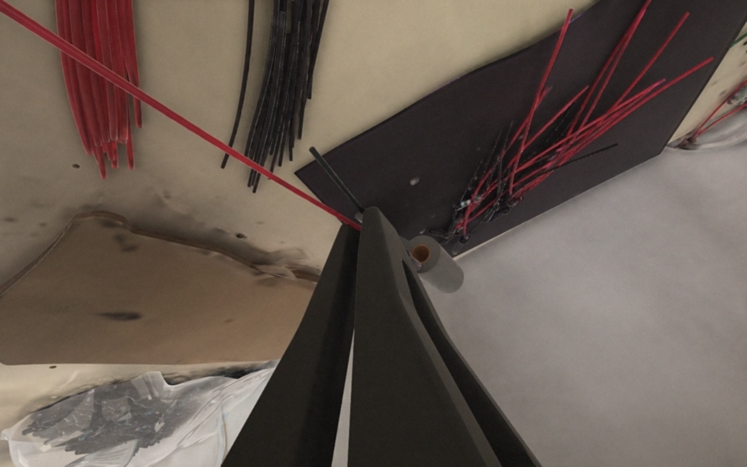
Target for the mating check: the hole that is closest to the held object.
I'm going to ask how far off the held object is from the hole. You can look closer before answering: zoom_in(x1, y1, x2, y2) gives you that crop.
zoom_in(380, 190, 490, 300)
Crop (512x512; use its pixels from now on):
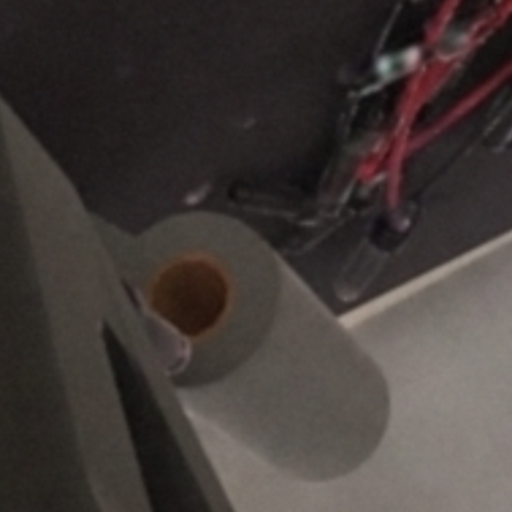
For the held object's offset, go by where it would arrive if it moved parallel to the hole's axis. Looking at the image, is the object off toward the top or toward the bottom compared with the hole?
It's off toward the bottom of the image.
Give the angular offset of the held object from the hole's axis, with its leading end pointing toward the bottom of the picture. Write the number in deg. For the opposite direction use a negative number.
-1
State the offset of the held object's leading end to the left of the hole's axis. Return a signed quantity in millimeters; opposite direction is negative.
-2.2
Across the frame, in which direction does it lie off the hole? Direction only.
right
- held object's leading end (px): (172, 355)
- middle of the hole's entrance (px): (189, 298)
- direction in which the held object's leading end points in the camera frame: [0.49, 0.34, 0.80]
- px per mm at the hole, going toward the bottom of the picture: 10.4
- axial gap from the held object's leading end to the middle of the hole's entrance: 11.2 mm
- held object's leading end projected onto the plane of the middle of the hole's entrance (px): (218, 390)
